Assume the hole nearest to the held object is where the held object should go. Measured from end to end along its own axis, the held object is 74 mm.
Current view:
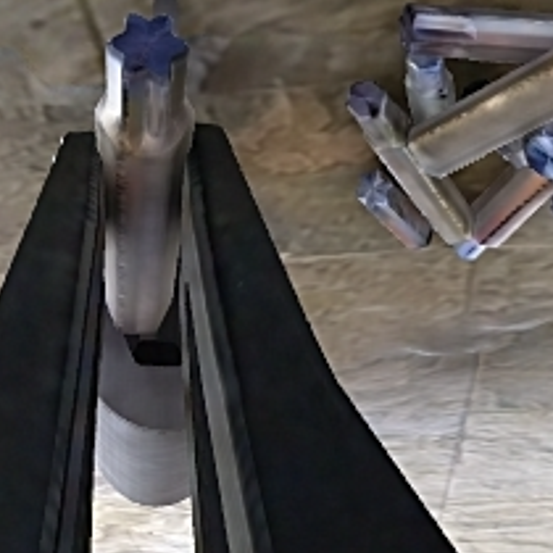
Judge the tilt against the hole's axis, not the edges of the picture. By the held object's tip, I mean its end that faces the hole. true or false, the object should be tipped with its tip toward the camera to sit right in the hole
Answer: true

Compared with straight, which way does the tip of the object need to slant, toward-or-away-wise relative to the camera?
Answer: Toward the camera

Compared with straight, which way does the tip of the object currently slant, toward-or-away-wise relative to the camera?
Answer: Away from the camera

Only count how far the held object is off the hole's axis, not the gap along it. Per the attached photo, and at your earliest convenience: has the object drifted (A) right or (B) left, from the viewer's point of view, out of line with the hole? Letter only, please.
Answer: B

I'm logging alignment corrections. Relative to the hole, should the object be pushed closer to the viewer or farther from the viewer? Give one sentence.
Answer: It should be pushed closer to the viewer.

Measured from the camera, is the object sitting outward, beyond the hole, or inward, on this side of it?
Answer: Outward

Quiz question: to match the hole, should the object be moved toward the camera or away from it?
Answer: Toward it
